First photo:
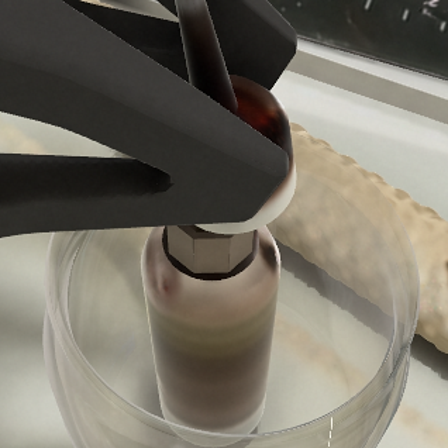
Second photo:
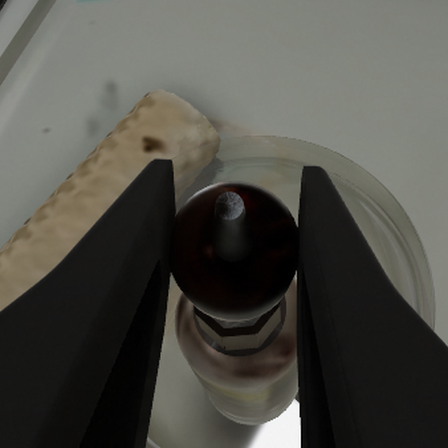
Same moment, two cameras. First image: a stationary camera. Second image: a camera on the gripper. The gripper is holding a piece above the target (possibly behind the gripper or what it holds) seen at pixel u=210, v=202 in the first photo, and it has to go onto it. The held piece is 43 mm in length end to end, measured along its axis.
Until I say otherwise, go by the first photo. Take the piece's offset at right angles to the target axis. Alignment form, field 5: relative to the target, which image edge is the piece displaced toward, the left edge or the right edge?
Right edge
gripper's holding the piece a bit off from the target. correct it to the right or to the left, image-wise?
to the left
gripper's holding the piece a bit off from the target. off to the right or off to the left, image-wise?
to the right
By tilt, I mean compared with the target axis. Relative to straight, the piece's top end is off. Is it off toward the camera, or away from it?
toward
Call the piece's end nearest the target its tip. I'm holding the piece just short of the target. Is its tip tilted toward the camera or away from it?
Away from the camera.
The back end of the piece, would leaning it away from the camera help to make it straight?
Yes
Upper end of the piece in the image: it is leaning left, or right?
left
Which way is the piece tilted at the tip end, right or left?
Right
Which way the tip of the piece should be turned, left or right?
It should be turned to the left.
